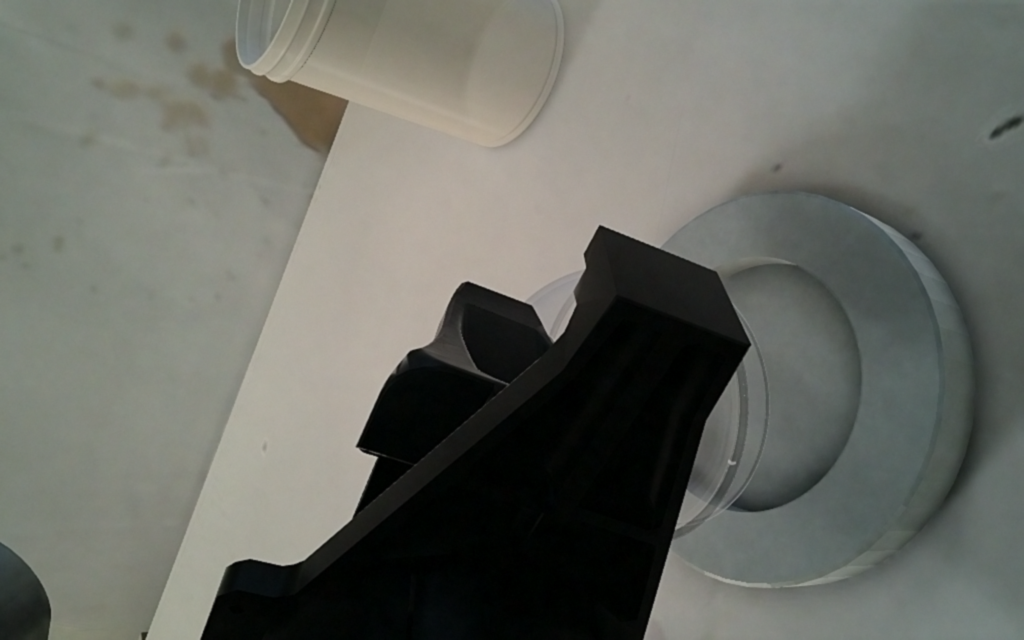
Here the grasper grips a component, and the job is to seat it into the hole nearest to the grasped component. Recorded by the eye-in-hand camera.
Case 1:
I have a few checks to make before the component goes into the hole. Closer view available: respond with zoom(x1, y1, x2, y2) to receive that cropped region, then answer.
zoom(510, 70, 1010, 570)
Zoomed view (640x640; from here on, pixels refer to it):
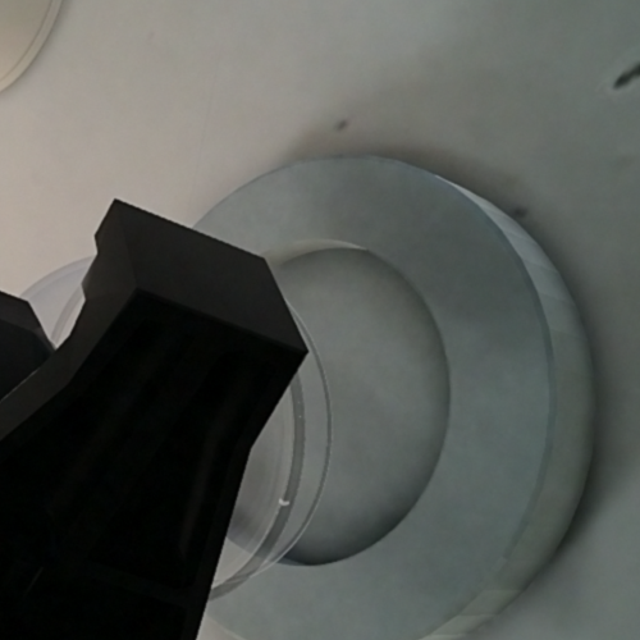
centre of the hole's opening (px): [293, 398]
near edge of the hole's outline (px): [448, 422]
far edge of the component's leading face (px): [89, 400]
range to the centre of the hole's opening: 27.2 cm
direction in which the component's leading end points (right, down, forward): [0.80, 0.05, 0.60]

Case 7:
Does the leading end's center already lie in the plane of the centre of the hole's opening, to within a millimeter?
no
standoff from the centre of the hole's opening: 28 mm
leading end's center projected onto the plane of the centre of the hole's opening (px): [265, 431]

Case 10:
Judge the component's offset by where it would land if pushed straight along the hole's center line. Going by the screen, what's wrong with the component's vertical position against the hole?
It's low

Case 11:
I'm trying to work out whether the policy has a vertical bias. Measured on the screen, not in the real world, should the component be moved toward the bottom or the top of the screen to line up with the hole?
Top

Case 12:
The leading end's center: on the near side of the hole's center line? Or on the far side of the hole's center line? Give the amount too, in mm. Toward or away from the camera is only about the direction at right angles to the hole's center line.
far side, 7 mm

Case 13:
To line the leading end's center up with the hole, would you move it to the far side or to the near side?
near side

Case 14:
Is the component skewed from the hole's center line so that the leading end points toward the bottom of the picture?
no
